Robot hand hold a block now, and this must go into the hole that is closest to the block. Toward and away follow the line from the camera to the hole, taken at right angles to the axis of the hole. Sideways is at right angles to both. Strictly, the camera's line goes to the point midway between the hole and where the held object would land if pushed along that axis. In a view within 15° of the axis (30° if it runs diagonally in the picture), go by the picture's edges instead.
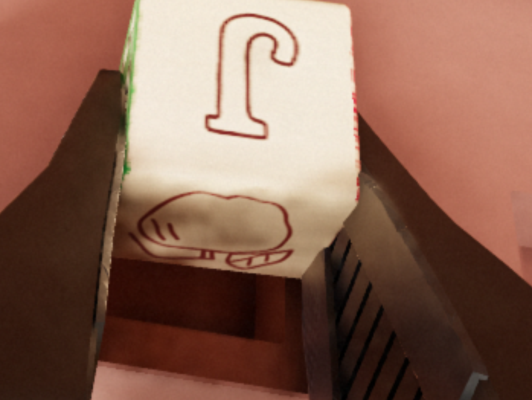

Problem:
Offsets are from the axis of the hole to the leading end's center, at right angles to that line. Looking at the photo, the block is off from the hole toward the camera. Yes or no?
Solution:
No
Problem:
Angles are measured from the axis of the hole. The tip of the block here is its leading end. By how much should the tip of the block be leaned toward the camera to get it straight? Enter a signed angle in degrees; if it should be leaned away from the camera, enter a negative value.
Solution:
4°
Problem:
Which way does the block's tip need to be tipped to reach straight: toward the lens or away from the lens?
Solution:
Toward the lens, by 4°.
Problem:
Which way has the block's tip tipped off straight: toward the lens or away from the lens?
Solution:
Away from the lens, by 4°.
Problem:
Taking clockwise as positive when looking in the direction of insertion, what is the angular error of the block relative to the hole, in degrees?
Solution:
-2°
